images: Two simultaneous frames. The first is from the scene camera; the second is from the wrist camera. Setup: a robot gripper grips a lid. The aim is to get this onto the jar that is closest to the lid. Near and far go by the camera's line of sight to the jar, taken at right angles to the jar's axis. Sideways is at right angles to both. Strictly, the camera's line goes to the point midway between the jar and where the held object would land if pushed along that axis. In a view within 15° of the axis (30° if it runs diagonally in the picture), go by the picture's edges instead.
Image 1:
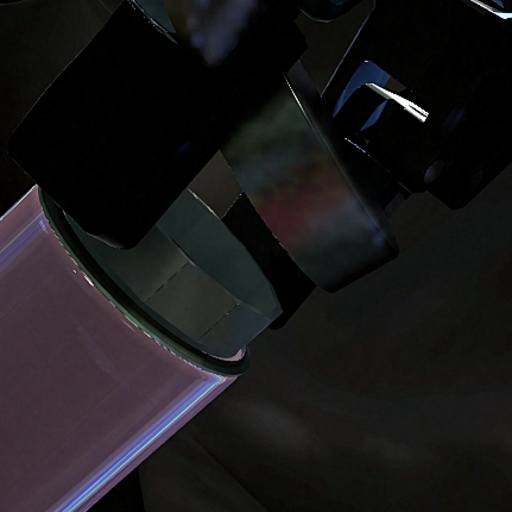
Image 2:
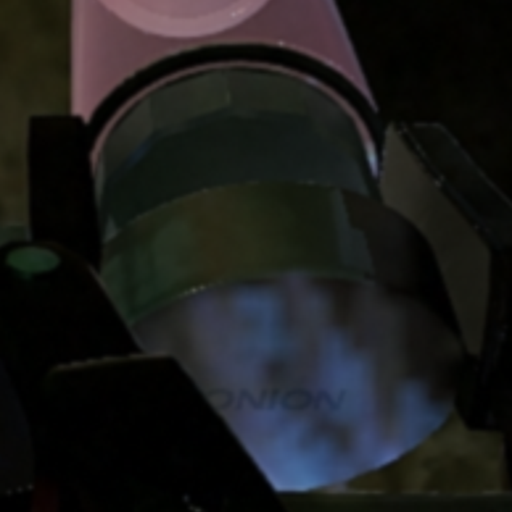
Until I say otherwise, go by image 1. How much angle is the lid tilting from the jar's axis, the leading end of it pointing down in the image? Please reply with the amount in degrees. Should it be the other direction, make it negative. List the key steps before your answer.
Leading end at (265, 174)
10 mm back along its center line: (319, 142)
If it were straight, that would be at (312, 131)
The difference has a component of 12.7 px down in the image
At about 6.6 px/mm, that's 12.7 / 6.6 = 1.9 mm
Its rear end leans asin(1.9 / 10) = 11° that way, so its leading end points up in the image
Final answer: -11

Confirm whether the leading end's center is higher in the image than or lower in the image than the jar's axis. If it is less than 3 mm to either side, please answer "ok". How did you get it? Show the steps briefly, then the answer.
Leading end at (265, 174), jar at (201, 231)
Gap along the axis ≈ 14.0 mm
Pushed straight on, it lands at (202, 232)
Its miss has a component of 0.9 px down in the image
Scale that way ≈ 6.46 px/mm
Offset = 0.9 / 6.46 = 0.1 mm
Final answer: ok
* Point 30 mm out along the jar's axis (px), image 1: (339, 105)
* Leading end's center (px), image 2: (253, 303)
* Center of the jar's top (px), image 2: (239, 228)
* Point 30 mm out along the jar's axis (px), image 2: (272, 403)
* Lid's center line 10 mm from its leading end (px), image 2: (267, 376)
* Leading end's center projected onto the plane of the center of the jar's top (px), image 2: (239, 229)
